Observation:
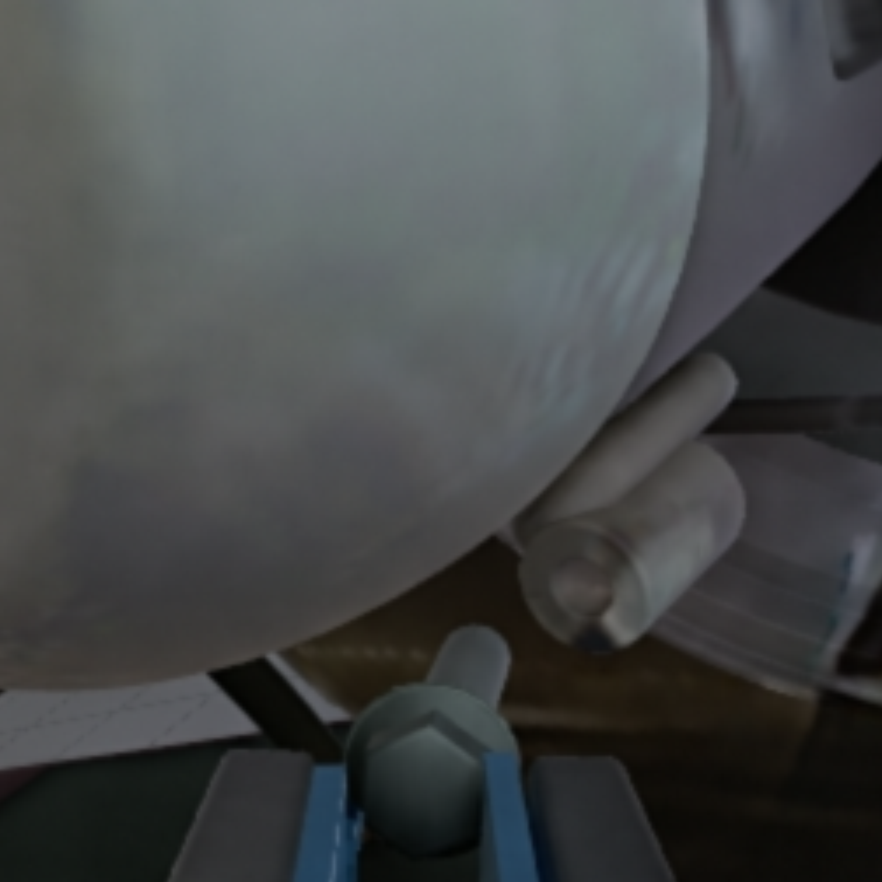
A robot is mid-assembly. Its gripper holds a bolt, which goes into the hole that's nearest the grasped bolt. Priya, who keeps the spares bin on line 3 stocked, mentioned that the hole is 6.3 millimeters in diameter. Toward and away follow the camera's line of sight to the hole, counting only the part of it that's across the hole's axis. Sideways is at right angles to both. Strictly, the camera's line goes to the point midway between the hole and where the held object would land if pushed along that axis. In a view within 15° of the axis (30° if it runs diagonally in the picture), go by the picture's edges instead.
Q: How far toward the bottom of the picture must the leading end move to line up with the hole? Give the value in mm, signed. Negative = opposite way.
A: 2.1

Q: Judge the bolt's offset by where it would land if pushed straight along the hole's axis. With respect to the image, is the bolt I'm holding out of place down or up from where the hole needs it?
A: up

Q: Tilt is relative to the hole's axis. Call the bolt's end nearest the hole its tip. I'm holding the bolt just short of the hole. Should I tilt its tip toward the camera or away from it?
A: Toward the camera.

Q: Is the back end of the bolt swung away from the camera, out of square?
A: No

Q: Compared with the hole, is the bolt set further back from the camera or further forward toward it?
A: Further forward

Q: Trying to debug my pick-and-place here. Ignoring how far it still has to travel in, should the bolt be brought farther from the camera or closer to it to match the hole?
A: Farther

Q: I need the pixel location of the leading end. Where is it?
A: (476, 656)

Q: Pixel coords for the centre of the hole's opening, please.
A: (582, 589)

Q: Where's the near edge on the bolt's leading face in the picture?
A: (499, 632)

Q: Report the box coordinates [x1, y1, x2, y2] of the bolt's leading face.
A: [442, 623, 509, 689]

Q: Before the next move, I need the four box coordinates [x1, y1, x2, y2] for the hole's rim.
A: [553, 560, 610, 618]

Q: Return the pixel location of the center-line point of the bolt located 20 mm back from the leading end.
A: (452, 716)

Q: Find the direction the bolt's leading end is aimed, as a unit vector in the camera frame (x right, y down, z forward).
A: [0.11, -0.21, 0.97]

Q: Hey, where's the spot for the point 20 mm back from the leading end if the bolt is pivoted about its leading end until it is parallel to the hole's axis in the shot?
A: (348, 771)

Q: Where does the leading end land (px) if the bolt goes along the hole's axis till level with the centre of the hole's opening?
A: (618, 527)
